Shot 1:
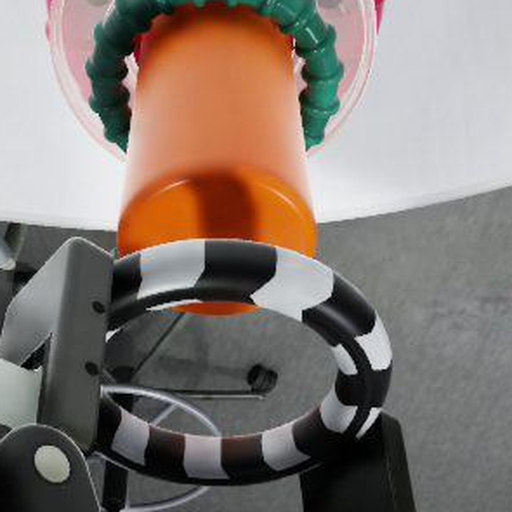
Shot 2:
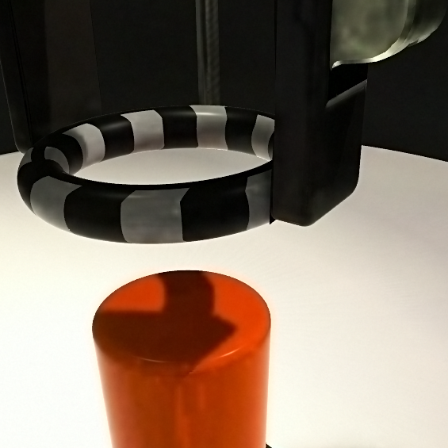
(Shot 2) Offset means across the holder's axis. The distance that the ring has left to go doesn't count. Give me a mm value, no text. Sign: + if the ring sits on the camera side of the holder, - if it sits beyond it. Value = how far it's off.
-2
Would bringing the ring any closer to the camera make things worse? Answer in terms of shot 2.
No
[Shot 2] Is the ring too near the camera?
No
